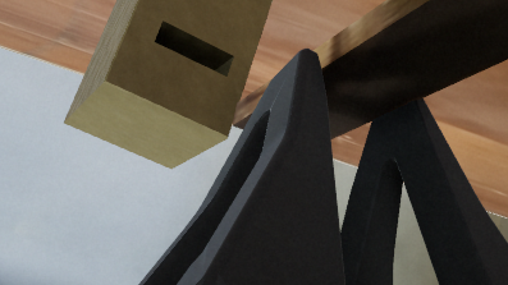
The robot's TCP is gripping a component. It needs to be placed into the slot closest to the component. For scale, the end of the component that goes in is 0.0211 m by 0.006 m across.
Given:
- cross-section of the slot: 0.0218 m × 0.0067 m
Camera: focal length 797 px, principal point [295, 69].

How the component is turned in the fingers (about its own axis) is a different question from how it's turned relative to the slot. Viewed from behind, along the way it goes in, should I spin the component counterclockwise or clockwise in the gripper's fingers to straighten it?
clockwise

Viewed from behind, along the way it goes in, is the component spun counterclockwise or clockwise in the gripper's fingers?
counterclockwise

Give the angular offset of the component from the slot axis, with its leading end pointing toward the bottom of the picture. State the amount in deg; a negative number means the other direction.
1

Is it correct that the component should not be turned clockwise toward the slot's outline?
No

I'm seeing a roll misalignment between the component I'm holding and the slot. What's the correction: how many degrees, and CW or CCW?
6° CW

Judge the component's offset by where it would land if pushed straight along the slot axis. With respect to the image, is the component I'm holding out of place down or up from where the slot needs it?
down

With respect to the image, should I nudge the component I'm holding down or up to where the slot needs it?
up

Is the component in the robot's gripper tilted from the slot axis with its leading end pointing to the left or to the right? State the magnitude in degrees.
Right, 1 degree

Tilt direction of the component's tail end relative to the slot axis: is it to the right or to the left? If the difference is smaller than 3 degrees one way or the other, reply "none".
none

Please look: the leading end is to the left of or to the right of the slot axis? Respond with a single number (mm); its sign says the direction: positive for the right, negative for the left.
14.0

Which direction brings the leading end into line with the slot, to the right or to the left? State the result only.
Left
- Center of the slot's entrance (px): [195, 49]
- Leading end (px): [271, 127]
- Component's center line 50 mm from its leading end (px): [385, 65]
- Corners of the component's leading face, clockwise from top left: [235, 103], [309, 129], [305, 151], [231, 126]
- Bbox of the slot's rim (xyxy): [154, 20, 234, 76]
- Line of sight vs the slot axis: 29 degrees
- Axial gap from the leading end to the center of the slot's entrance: 17.7 mm
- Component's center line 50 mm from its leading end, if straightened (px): [387, 67]
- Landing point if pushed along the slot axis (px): [240, 143]
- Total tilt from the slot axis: 1 degree
